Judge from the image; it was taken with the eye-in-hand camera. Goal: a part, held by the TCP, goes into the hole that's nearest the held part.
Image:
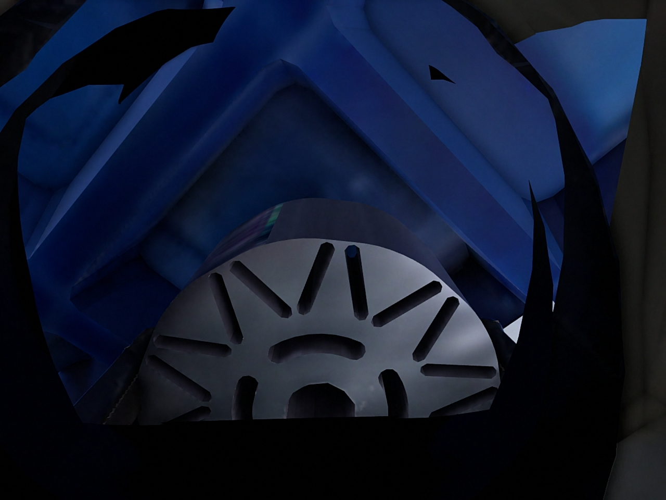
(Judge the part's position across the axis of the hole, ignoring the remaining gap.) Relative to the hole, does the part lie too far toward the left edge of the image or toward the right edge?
It lies too far toward the right edge.

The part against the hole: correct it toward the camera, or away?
away

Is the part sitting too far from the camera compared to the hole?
No

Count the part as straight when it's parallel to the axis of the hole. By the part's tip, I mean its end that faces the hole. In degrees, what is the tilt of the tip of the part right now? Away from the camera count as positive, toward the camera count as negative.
+11°

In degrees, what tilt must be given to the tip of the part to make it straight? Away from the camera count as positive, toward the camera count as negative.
-11°
